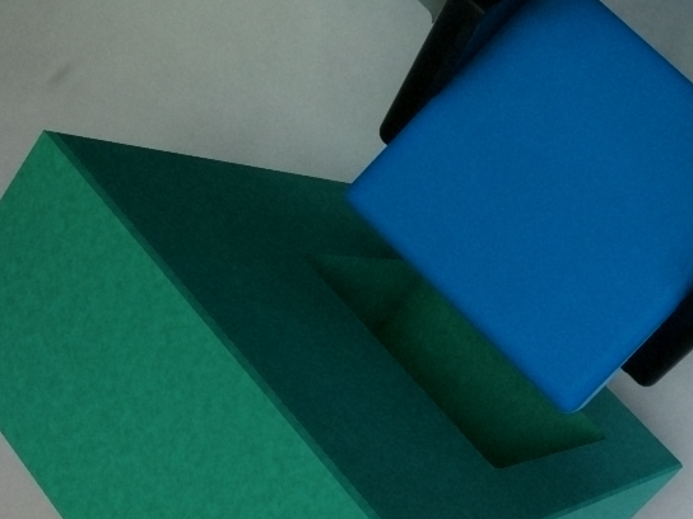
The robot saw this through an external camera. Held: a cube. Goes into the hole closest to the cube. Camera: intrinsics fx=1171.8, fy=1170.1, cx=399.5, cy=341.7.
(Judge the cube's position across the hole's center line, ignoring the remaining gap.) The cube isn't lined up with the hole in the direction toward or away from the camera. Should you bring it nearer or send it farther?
Farther

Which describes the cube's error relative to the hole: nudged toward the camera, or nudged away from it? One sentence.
It's nudged toward the camera.

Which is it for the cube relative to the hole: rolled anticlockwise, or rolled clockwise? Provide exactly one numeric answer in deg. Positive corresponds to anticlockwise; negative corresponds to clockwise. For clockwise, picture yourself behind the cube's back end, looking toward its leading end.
11

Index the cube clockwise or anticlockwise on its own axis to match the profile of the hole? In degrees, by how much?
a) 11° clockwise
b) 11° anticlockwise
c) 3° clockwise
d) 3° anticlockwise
a

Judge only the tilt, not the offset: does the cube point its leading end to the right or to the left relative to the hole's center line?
Left

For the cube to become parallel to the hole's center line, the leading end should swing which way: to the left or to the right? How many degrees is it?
Right, 4°

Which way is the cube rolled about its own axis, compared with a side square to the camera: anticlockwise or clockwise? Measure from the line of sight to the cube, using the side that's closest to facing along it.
Clockwise

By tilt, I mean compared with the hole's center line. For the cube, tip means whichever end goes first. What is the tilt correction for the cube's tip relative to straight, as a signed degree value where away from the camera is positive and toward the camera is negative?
+16°

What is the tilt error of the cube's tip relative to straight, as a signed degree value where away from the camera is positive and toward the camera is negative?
-16°

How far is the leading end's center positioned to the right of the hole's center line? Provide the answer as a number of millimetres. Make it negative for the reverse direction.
-3.4

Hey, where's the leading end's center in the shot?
(468, 315)

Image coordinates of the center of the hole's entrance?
(463, 351)

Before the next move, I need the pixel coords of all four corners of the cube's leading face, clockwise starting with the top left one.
(337, 195), (394, 238), (576, 414), (566, 418)

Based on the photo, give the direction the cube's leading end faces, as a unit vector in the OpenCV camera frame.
[-0.69, 0.72, 0.09]

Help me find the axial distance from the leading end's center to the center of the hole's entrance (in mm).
8.3 mm

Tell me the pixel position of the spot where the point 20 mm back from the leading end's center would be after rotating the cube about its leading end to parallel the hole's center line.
(542, 229)

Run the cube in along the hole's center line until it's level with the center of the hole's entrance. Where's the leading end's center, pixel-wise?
(439, 349)
